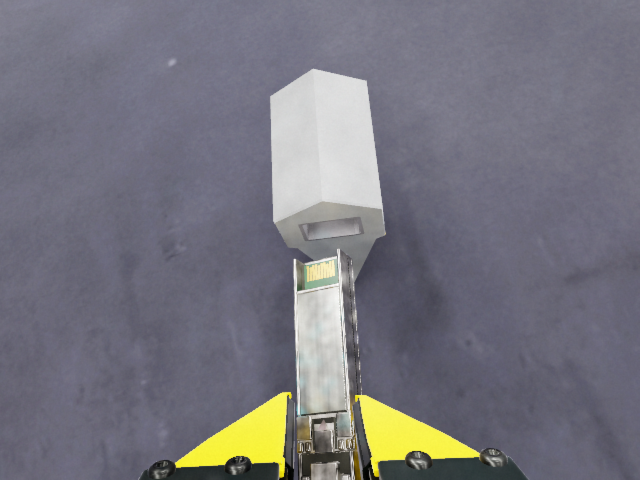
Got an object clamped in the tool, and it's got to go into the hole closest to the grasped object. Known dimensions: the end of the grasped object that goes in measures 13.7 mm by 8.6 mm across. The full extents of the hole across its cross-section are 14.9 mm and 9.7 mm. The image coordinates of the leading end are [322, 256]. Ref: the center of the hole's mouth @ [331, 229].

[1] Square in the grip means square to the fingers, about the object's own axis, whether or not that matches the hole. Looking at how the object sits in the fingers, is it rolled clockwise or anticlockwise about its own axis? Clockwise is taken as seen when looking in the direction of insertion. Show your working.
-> Across its leading end, its midline runs from [299, 261] to [346, 250]
Square in the fingers, that would run from [296, 257] to [348, 255]
So it's rolled about 27° anticlockwise
=> Anticlockwise

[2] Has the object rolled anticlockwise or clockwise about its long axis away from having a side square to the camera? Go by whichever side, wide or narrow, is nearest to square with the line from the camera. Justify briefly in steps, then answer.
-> Across its leading end, its midline runs from [299, 261] to [346, 250]
Square to the camera, that would run from [296, 257] to [348, 255]
So it's rolled about 25° anticlockwise
=> Anticlockwise

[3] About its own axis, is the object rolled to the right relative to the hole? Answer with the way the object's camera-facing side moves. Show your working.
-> Across its leading end, its midline runs from [299, 261] to [346, 250]
Matched to the hole, that would run from [297, 259] to [348, 253]
So it's rolled about 17° to the left
=> No

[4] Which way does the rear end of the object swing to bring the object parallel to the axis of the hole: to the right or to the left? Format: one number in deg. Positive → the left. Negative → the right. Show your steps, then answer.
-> Leading end at [322, 256]
50 mm back along its center line: [333, 463]
If it were straight, that would be at [336, 463]
The difference has a component of 3.4 px to the left
At about 4.5 px/mm, that's 3.4 / 4.5 = 0.8 mm
Its rear end leans asin(0.8 / 50) = 1° that way, so its leading end points to the right
=> -1
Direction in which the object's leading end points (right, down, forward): [-0.04, -0.91, 0.42]
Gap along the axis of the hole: 8.1 mm
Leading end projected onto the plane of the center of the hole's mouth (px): [320, 229]
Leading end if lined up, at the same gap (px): [334, 256]
